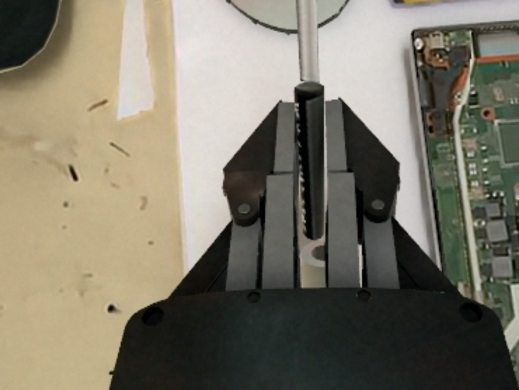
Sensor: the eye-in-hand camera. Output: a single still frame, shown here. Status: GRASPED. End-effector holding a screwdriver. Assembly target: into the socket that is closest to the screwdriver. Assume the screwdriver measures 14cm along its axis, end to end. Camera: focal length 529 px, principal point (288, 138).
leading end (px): (313, 231)
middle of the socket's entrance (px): (323, 253)
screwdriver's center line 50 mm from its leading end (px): (309, 135)
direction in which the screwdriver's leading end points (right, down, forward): [0.05, 0.82, 0.58]
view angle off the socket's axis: 55°
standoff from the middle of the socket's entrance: 13.2 mm
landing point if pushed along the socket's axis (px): (314, 256)
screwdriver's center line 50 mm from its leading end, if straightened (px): (309, 122)

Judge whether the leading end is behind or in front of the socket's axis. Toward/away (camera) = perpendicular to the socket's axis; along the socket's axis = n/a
in front

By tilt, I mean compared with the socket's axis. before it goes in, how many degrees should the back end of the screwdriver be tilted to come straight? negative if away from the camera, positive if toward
-12°

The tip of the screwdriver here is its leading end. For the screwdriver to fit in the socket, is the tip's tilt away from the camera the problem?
Yes
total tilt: 12°
